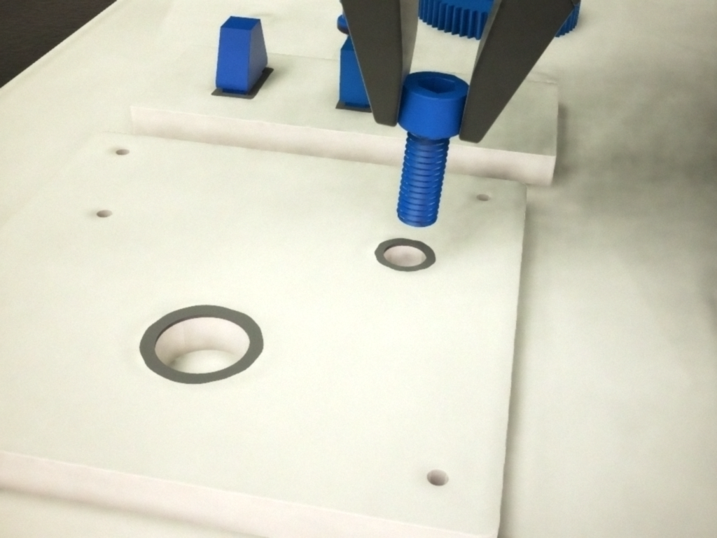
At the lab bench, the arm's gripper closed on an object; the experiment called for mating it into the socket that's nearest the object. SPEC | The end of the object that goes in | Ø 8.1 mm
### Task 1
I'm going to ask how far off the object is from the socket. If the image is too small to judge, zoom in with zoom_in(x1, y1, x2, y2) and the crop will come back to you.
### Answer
zoom_in(260, 50, 530, 320)
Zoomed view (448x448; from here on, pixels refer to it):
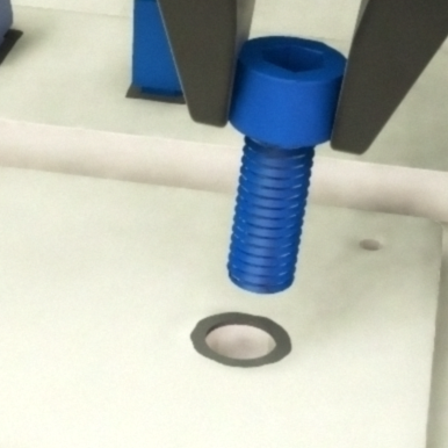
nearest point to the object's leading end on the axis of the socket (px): [247, 251]

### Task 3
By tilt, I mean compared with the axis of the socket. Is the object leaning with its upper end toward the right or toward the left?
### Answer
Its upper end is leaning toward the right.

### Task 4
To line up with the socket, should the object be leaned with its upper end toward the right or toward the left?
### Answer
Its upper end should be leaned toward the left.
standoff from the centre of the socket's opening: 13 mm

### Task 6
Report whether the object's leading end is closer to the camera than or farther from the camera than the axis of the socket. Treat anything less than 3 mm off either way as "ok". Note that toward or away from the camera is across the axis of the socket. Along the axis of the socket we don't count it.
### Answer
closer

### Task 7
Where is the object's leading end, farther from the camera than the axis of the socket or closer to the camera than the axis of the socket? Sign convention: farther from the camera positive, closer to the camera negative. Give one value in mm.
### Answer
-6
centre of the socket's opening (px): [240, 339]
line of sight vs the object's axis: 59.7°
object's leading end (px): [260, 276]
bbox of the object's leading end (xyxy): [225, 258, 294, 294]
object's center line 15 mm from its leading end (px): [276, 163]
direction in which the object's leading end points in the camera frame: [-0.09, 0.82, 0.56]

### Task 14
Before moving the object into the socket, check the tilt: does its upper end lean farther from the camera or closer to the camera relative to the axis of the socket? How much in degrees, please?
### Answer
0.3° farther
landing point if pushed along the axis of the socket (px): [252, 365]

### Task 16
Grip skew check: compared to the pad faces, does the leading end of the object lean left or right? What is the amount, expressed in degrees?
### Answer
2.1° right
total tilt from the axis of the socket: 3.3°
